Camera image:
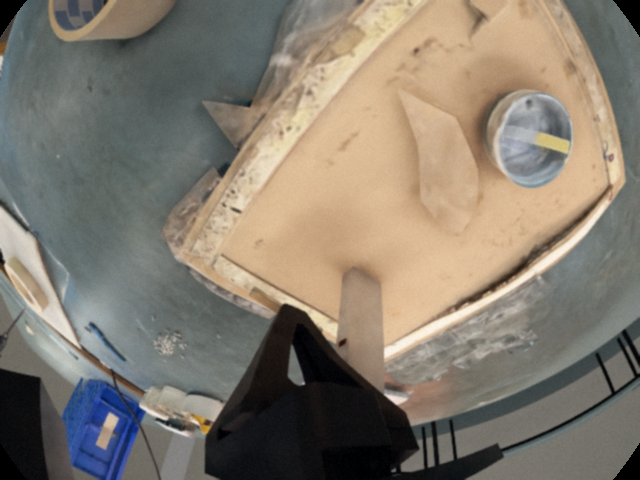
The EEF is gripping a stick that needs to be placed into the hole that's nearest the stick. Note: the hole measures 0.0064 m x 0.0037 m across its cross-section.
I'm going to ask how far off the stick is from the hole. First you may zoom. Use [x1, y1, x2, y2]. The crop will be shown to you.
[290, 290, 390, 390]
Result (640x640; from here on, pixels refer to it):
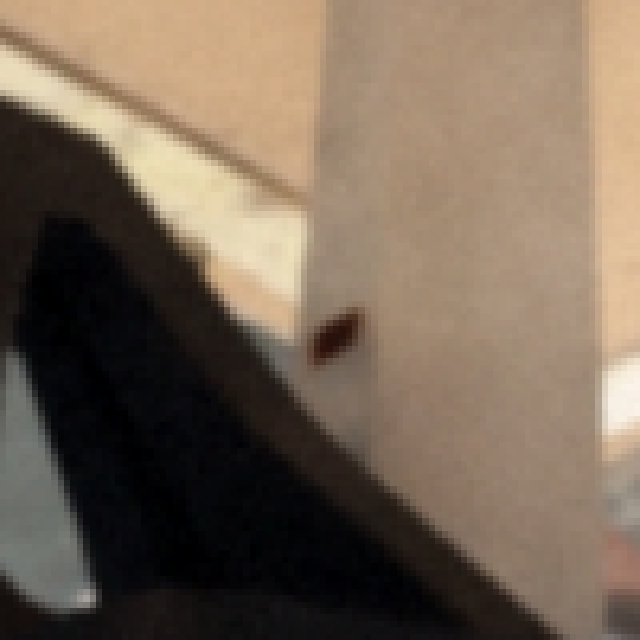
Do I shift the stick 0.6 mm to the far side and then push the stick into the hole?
No. Tilt the stick's tail end 5° toward the bottom of the picture and 5° to the near side, pivoting on its leading end. Twist it 16° clockwise, as seen from its tail end. Then make that move, and slide it straight in.
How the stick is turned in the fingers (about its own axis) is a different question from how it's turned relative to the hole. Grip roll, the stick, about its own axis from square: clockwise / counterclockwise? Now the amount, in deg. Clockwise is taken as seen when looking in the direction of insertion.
Hard to tell from this view: somewhere between 23° clockwise and 23° counterclockwise. I'd look again from closer, or from another side.
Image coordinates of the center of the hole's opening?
(335, 337)
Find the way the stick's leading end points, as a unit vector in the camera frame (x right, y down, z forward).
[0.81, 0.57, 0.16]
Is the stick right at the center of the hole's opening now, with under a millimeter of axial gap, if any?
No
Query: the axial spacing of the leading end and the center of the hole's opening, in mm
15.9 mm
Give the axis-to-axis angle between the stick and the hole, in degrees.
7°
